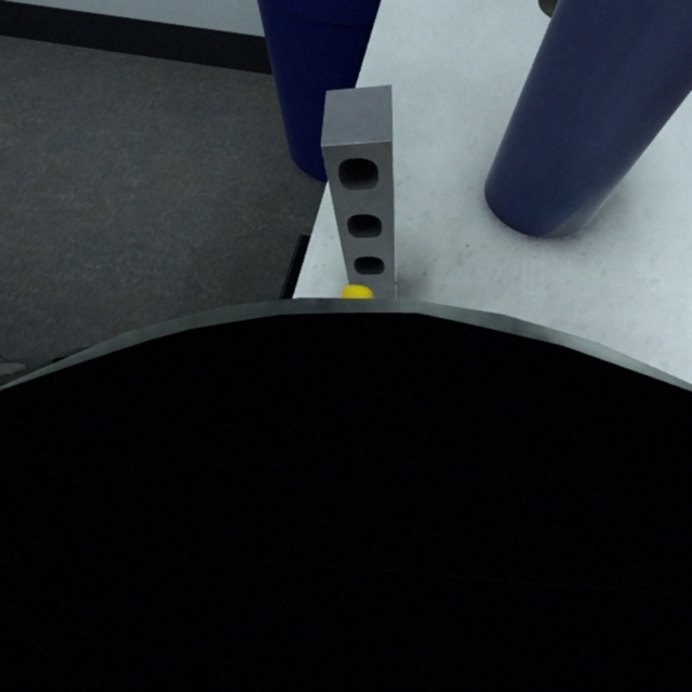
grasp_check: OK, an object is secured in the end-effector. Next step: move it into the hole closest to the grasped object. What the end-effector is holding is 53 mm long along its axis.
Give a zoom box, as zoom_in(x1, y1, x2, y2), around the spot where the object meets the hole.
zoom_in(300, 180, 450, 330)
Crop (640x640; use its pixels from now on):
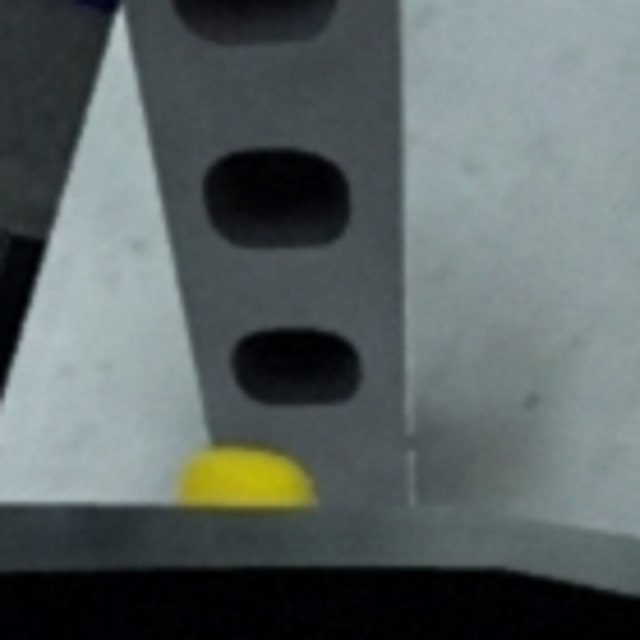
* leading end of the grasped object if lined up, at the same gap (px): x=268, y=451
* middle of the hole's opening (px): x=276, y=202
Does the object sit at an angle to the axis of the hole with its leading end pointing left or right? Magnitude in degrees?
right, 3.2 degrees
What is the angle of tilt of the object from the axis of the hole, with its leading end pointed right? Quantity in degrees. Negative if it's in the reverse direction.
3.2
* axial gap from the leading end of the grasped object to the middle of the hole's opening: 29.7 mm
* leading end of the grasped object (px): x=251, y=470
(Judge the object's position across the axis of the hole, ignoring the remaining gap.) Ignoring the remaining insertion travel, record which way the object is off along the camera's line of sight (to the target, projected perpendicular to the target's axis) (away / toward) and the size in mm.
Away, 3.3 mm
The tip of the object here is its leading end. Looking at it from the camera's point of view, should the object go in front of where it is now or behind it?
front
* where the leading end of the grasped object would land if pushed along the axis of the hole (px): x=261, y=225
